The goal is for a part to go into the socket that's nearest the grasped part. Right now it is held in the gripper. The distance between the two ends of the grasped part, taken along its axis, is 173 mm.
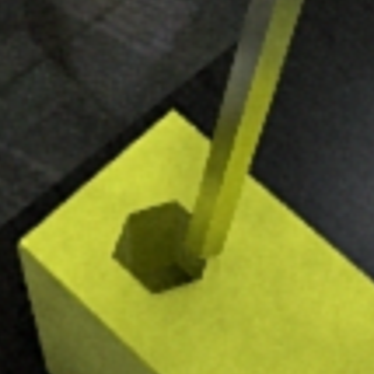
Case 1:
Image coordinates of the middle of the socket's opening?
(164, 246)
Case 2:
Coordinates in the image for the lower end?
(204, 244)
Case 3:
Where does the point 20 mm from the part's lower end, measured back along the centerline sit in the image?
(227, 136)
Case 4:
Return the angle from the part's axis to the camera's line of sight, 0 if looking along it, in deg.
31
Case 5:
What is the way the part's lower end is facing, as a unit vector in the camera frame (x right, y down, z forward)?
[-0.13, 0.56, 0.82]
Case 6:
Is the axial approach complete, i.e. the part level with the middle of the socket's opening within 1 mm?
yes
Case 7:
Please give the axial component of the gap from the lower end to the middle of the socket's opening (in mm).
0.8
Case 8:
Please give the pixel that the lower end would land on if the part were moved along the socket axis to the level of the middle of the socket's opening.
(204, 247)
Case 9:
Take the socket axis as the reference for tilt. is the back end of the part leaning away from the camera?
yes
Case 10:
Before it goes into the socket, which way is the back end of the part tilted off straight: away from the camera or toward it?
The back end is tilted 5° away from the camera.
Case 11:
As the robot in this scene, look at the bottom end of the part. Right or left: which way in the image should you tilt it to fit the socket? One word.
right
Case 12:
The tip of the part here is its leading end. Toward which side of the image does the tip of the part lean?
Left
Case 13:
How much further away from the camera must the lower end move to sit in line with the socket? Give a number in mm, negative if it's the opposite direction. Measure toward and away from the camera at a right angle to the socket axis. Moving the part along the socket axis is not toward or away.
0.1
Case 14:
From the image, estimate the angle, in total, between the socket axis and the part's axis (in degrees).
7
